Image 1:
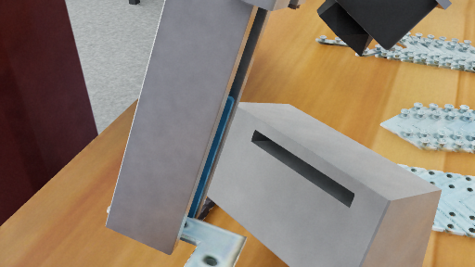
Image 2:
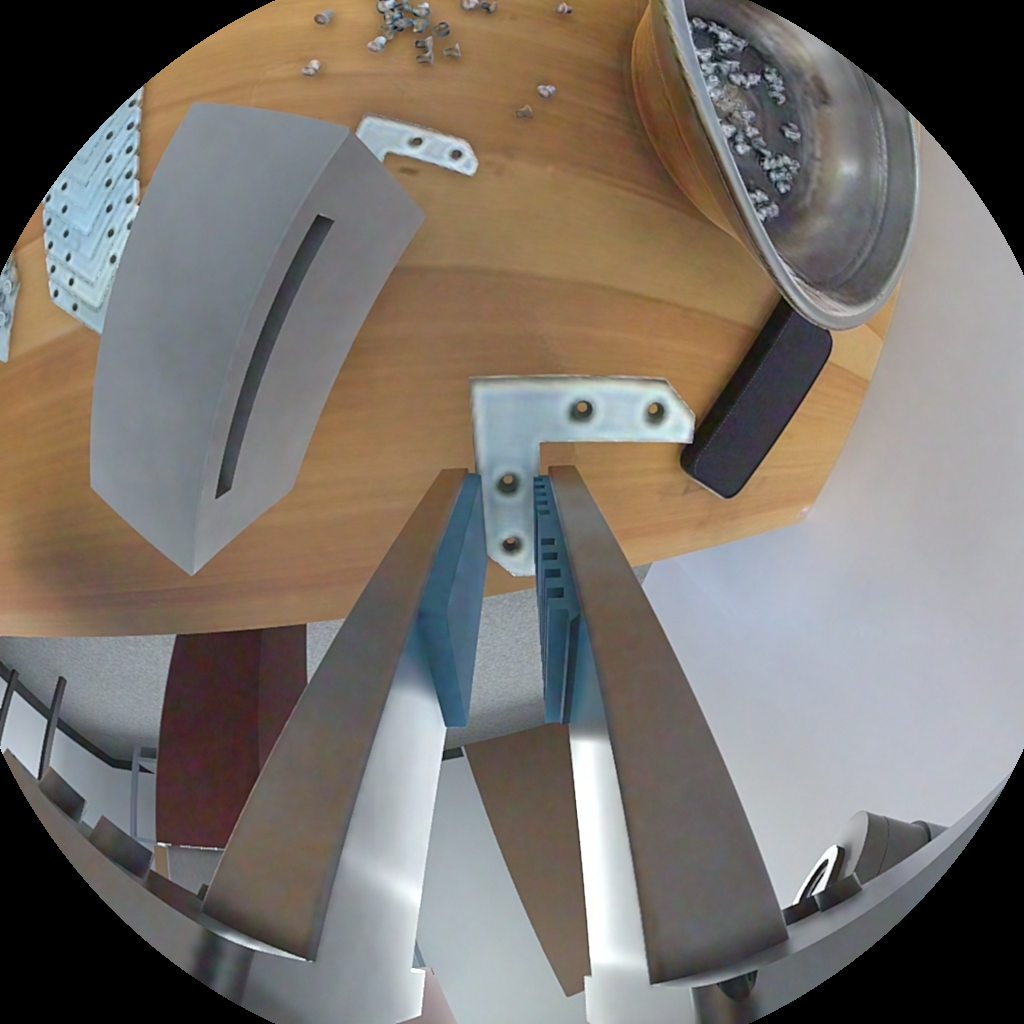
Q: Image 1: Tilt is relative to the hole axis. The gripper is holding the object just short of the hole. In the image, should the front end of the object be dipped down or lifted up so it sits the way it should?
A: up

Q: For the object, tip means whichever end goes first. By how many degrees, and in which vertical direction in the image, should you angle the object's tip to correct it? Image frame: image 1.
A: 5° up

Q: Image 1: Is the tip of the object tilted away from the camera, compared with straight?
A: No

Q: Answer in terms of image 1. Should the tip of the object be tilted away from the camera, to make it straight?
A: Yes

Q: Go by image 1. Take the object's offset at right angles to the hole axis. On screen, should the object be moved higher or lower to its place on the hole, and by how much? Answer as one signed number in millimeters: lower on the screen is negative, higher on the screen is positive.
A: +23 mm

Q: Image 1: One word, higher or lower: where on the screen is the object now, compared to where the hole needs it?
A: lower

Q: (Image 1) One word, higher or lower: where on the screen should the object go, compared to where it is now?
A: higher
